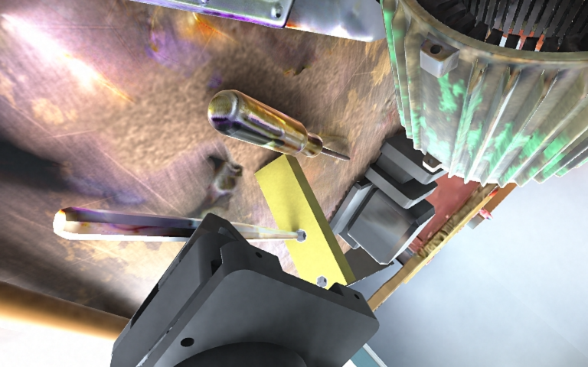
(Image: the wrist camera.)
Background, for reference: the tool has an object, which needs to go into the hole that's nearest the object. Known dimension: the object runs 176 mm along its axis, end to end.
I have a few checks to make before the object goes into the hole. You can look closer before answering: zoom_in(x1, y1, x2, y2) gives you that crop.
zoom_in(250, 190, 350, 290)
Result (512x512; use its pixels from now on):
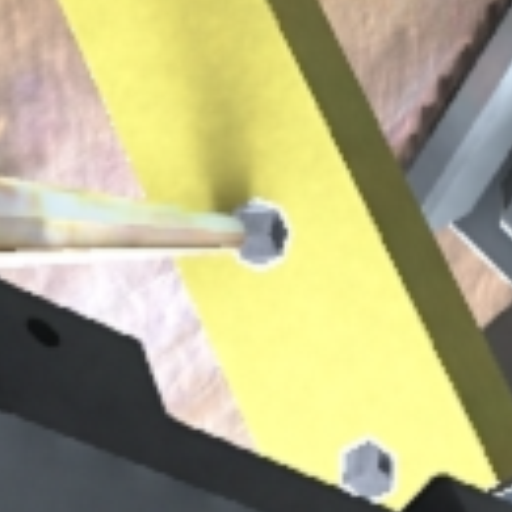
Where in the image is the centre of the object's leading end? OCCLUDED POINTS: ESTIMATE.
[230, 234]
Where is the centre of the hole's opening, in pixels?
[259, 234]
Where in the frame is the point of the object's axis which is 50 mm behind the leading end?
[34, 222]
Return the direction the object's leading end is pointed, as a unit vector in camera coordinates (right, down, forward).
[0.53, 0.16, 0.84]
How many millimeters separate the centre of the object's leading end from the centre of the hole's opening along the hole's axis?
0.6 mm
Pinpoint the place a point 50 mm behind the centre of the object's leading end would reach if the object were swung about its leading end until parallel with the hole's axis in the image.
[68, 246]
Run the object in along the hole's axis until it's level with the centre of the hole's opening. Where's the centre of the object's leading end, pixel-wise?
[232, 234]
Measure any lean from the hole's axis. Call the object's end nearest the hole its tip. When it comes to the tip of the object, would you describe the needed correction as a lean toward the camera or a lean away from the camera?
Away
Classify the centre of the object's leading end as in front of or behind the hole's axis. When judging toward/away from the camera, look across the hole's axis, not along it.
Behind
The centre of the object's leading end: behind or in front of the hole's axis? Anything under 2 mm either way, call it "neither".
Behind
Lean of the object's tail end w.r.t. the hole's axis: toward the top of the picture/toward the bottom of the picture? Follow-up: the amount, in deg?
Up, 4°
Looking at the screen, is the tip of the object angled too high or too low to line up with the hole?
Too low
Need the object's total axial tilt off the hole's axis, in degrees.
7°
